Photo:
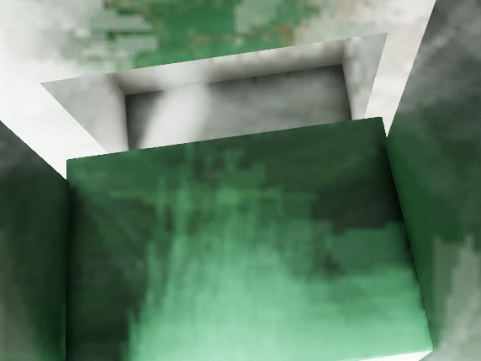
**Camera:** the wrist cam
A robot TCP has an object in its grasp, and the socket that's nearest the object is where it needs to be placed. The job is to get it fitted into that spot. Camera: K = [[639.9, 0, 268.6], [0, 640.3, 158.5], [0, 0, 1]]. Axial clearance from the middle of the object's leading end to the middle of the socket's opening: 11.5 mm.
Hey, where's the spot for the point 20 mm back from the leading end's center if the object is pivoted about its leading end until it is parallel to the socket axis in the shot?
(258, 339)
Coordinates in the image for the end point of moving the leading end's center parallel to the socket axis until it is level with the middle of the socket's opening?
(230, 119)
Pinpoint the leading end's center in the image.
(239, 194)
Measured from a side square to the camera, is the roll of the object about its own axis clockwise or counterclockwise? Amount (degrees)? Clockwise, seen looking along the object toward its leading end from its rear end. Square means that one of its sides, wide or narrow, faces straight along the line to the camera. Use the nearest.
counterclockwise, 3°
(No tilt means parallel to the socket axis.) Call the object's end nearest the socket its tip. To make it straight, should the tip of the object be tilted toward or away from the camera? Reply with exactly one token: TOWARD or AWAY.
TOWARD
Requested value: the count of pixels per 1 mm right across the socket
6.8
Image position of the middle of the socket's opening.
(231, 119)
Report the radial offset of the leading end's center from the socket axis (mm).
0.3 mm
